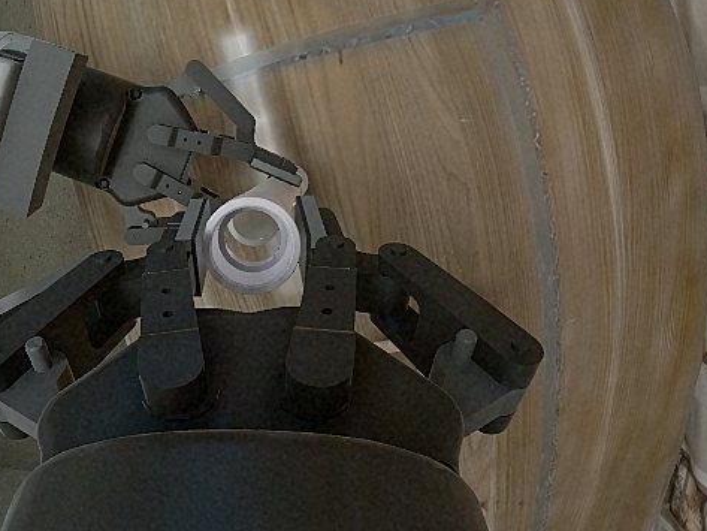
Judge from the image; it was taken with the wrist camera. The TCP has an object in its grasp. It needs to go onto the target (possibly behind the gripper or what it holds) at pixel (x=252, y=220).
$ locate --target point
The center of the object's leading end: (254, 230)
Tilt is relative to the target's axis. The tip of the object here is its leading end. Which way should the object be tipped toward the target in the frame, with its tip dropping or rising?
rising

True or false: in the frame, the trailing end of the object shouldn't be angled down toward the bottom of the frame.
False

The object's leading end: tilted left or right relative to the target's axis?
Left

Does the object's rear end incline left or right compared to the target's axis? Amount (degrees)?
Right, 9 degrees
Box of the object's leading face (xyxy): [215, 192, 292, 268]
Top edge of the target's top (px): (252, 193)

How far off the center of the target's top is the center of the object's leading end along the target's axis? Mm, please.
Hard to tell from nearly end-on: about 12 to 34 mm. A side view would help.
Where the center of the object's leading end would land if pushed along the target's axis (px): (263, 220)
